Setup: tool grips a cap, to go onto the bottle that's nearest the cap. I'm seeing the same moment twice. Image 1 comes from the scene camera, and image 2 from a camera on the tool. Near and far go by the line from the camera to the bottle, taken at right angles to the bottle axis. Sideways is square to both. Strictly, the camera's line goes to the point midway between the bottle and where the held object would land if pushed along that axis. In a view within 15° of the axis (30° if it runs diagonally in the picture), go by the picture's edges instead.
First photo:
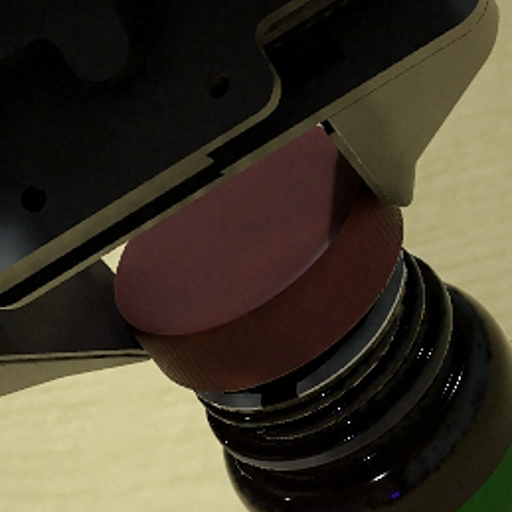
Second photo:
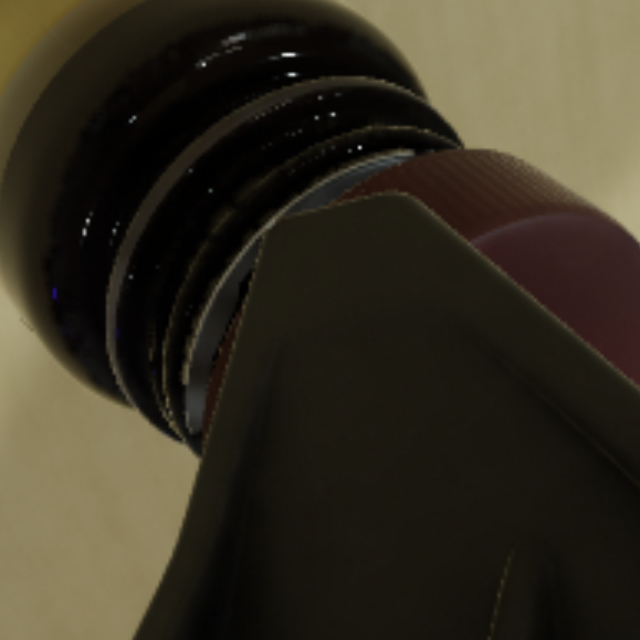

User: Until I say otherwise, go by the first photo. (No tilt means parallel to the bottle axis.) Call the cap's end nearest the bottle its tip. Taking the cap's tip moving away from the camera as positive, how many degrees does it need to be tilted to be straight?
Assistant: 3.0°
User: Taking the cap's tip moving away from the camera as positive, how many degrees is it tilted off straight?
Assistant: -3.0°
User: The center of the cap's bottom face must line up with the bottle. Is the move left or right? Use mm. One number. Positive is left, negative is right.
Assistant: 0.6
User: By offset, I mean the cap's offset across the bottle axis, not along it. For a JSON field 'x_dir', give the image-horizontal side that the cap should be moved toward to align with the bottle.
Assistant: left
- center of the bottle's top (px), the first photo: (287, 305)
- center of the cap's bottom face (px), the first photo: (275, 281)
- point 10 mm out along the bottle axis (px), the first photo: (253, 259)
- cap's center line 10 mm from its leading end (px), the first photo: (239, 233)
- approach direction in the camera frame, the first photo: [0.48, 0.61, 0.63]
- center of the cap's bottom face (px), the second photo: (404, 363)
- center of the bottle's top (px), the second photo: (370, 338)
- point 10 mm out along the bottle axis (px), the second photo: (436, 401)
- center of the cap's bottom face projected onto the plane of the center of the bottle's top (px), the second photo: (376, 337)
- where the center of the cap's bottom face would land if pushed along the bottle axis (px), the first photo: (290, 301)
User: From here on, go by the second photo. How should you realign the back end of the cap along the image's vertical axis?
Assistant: Tilt it down
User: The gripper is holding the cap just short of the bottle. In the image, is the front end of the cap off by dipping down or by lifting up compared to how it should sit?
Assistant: down
